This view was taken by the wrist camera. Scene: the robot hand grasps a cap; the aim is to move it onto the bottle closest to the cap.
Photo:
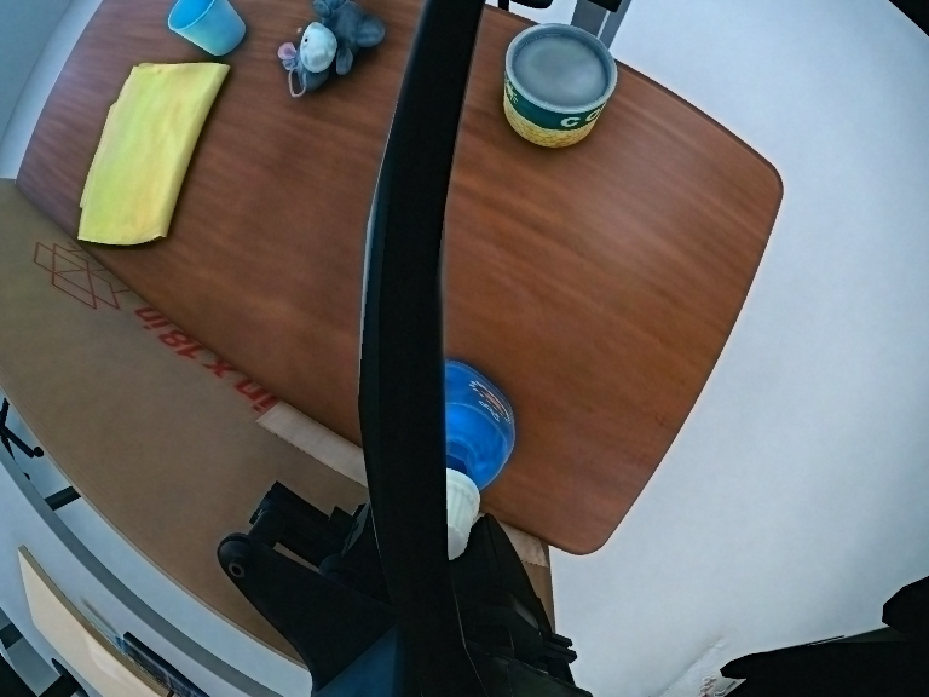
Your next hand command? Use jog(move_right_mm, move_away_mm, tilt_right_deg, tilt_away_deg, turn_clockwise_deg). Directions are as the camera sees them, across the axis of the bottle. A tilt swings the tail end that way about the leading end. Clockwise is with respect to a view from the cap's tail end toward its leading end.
jog(-0.3, 1.9, -1, -15, 0)

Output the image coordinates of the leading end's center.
(443, 494)

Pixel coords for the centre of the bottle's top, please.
(447, 474)

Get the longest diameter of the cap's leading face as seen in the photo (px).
72 px

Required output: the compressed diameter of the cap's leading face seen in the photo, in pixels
53 px

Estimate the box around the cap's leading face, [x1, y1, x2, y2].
[408, 466, 480, 519]

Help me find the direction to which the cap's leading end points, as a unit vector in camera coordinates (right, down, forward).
[0.09, -0.36, 0.93]

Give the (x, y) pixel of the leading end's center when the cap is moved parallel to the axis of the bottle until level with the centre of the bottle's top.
(449, 470)
